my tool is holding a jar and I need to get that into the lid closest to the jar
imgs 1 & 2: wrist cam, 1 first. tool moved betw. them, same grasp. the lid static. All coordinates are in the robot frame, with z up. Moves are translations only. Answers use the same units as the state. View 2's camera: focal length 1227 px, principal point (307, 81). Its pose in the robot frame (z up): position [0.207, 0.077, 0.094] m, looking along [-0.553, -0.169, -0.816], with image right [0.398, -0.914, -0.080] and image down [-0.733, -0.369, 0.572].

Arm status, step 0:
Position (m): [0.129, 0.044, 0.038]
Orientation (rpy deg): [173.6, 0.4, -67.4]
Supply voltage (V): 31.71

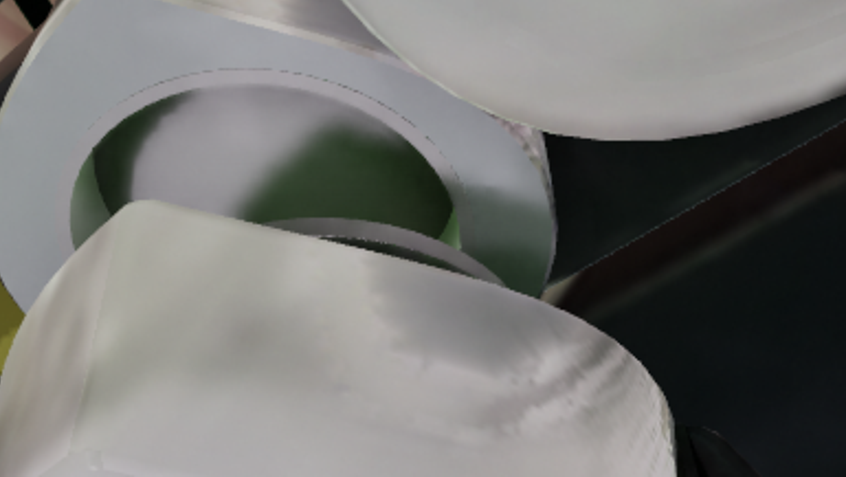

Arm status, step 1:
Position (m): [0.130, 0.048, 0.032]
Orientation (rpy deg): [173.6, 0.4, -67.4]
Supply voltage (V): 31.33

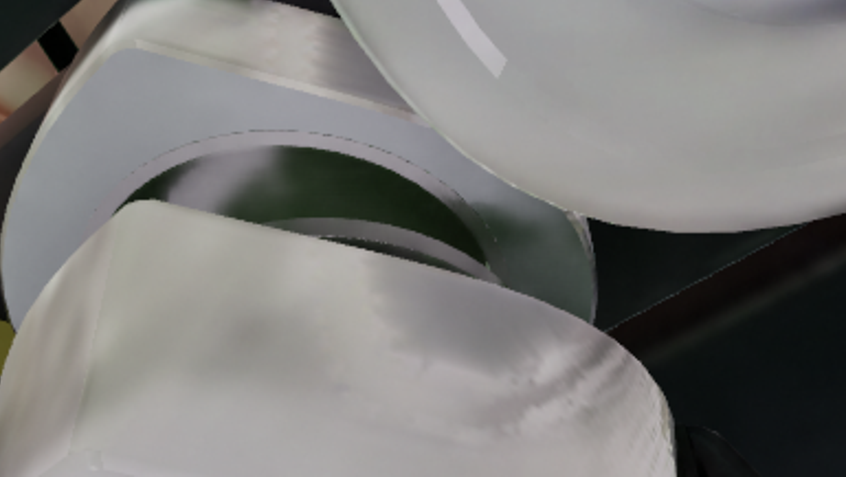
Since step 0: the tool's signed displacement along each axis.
[0.001, 0.004, -0.006]
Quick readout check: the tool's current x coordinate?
0.130 m
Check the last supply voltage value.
31.33 V
